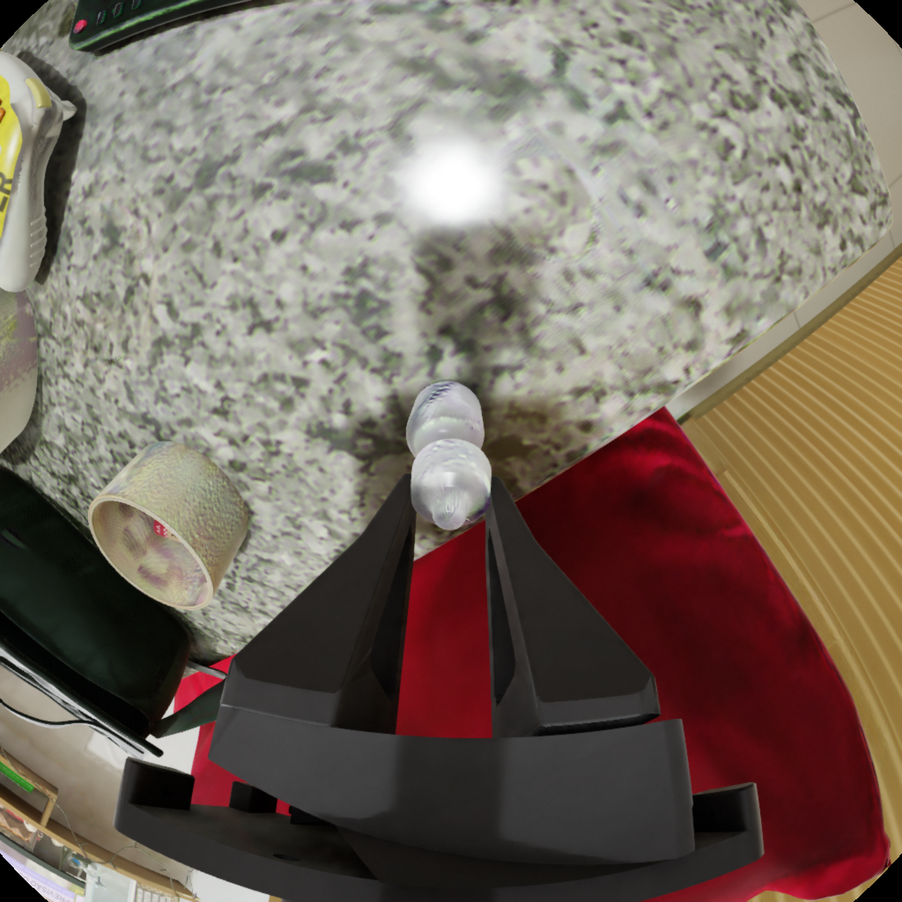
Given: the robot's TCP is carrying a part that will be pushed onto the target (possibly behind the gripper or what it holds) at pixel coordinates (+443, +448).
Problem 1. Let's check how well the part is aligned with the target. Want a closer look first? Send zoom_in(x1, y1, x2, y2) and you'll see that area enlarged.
zoom_in(340, 310, 580, 550)
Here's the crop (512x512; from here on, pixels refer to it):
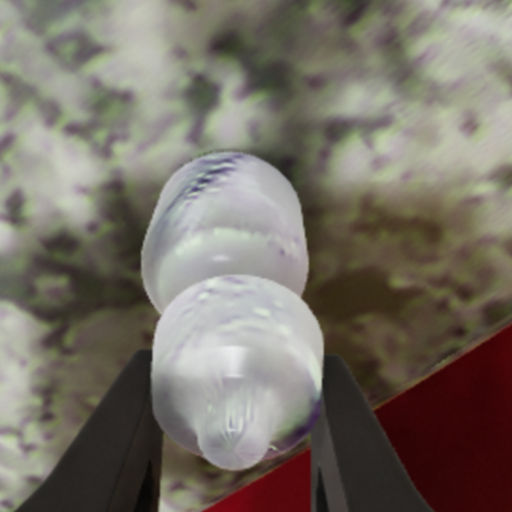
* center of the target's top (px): [221, 295]
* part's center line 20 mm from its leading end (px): [233, 444]
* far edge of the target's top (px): [218, 337]
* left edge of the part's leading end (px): [155, 334]
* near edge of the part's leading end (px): [245, 271]
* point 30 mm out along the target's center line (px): [210, 408]
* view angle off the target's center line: 32.1 degrees
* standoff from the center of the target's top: 26.8 mm
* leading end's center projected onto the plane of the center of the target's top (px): [244, 246]
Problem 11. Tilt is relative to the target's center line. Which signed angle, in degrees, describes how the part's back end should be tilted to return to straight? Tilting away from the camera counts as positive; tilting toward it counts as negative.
-3.2°
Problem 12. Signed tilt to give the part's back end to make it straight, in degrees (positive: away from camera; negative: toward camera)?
-3.2°
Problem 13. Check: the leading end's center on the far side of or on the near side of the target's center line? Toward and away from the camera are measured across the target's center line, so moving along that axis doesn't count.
near side
